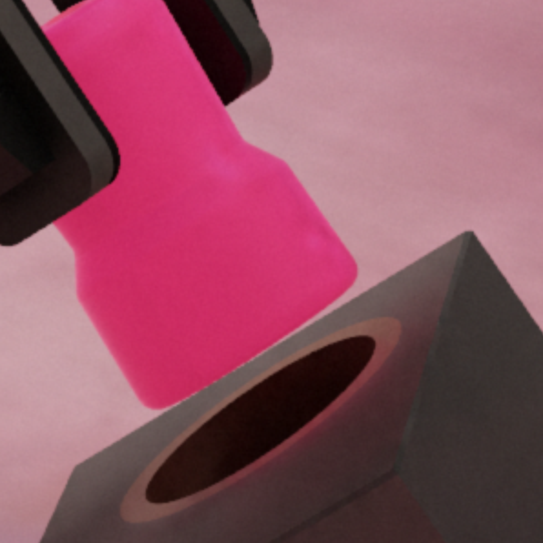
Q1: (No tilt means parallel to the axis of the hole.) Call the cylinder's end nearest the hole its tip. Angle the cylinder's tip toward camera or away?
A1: away
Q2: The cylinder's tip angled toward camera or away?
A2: toward
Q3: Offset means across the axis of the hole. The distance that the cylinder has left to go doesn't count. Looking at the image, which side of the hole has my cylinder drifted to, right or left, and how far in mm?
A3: Right, 5 mm
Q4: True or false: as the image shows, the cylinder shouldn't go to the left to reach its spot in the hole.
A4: False
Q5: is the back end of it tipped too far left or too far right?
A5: right
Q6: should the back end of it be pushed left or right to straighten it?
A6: left
